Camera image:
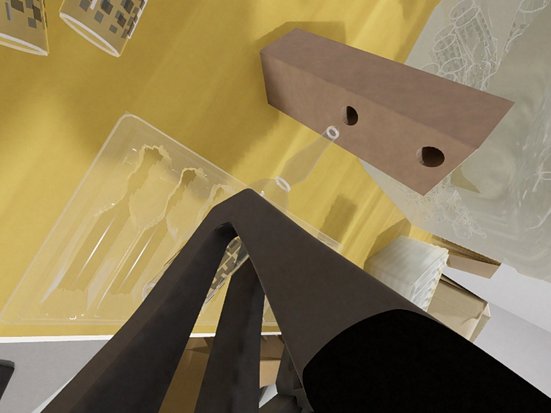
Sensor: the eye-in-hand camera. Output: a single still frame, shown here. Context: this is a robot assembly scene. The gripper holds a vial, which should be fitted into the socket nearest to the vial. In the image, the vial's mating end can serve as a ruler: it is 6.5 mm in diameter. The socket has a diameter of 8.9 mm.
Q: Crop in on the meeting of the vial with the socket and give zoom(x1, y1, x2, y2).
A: zoom(260, 60, 410, 210)
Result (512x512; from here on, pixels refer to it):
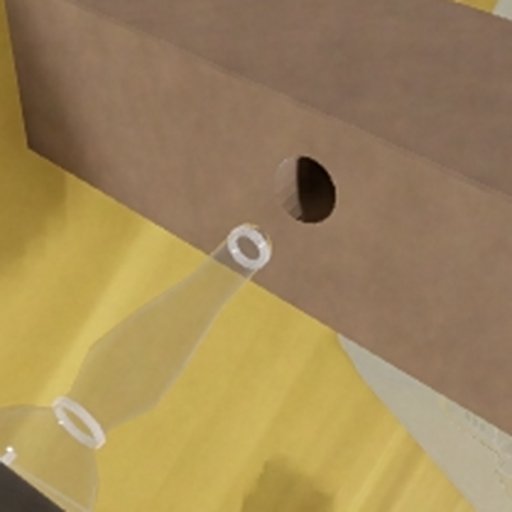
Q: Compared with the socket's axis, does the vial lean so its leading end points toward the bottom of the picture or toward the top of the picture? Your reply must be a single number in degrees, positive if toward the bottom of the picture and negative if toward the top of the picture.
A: -4
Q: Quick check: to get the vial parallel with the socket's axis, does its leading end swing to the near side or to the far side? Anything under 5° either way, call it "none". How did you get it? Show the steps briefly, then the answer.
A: If it were straight, the vial would be seen about 50° from end-on
It's seen about 50° from end-on
Its rear end leans 50 - 50 = 0°
=> none
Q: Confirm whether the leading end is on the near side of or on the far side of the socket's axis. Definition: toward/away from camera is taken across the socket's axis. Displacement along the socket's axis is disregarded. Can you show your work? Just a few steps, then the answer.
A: Leading end at [264, 231], socket at [304, 190]
Gap along the axis ≈ 11.7 mm
Pushed straight in, it lands at [327, 176]
Its miss has a component of 26.8 px to the near side
Scale that way ≈ 6.82 px/mm
Offset = 26.8 / 6.82 = 3.9 mm
=> Near side
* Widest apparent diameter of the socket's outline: 72 px
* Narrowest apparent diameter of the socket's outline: 57 px
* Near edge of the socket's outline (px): [327, 170]
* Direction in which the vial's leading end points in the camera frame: [0.67, -0.71, 0.22]
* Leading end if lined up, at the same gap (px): [243, 243]
